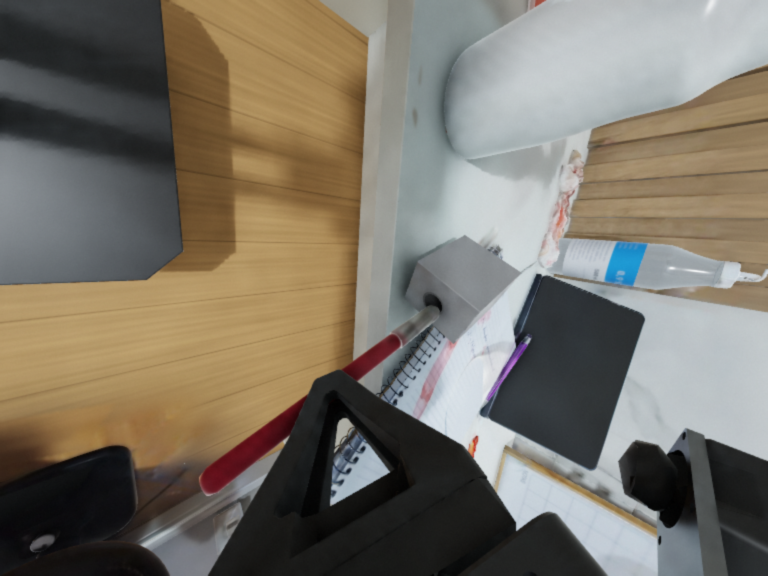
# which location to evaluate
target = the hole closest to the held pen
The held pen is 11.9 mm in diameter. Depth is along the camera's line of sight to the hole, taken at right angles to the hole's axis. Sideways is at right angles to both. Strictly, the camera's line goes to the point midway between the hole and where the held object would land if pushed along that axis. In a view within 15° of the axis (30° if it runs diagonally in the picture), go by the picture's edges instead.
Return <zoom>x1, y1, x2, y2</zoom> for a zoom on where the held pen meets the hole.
<zoom>380, 260, 480, 360</zoom>
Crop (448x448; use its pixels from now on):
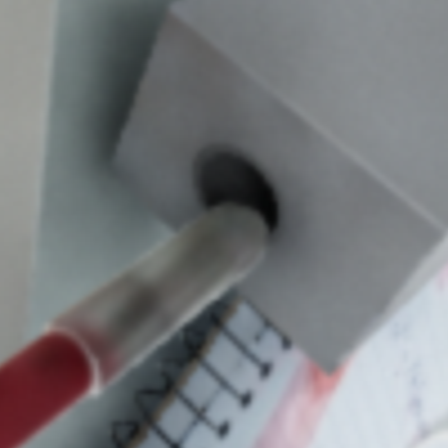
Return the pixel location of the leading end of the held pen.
(253, 221)
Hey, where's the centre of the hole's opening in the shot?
(237, 195)
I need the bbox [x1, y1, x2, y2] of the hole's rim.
[199, 152, 278, 239]
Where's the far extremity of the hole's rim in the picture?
(213, 214)
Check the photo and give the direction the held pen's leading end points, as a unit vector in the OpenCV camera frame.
[0.74, -0.42, 0.53]
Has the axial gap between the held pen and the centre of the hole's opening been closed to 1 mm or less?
Yes
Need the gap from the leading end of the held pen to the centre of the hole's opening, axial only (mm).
1 mm
